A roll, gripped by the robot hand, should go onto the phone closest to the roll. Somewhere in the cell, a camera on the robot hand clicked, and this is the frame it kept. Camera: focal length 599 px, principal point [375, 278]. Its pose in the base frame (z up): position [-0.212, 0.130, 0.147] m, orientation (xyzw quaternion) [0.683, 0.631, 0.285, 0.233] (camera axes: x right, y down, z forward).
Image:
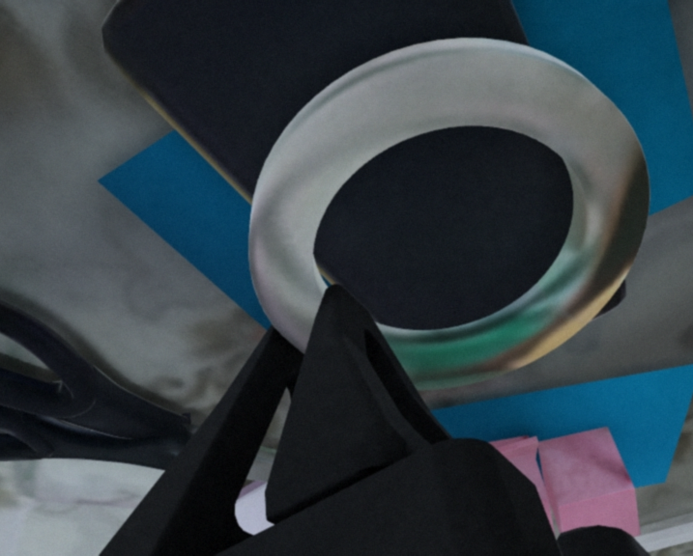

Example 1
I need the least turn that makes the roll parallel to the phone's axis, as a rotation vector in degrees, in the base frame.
[2, 4, 0]

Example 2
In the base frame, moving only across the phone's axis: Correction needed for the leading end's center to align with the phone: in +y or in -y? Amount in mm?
+y, 0.4 mm

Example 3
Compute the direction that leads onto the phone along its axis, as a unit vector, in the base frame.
[0.00, 0.00, -1.00]

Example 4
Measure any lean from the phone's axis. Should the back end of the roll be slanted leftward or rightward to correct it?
It should be slanted leftward.

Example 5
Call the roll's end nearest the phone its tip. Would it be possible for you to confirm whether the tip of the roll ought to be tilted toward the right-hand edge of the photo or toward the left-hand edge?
It ought to be tilted toward the right-hand edge.

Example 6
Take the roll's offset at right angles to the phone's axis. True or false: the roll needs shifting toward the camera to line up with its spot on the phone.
False

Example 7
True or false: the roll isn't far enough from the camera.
True

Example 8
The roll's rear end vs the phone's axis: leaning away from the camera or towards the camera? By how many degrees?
Towards, 3.7°

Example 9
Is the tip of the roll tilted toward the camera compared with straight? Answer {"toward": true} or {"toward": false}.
{"toward": false}
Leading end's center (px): [443, 233]
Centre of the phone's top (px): [429, 200]
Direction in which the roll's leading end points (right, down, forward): [-0.12, -0.62, 0.78]
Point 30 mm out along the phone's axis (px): [448, 271]
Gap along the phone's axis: 23.8 mm
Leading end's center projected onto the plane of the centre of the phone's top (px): [428, 179]
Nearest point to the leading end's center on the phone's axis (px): [444, 254]
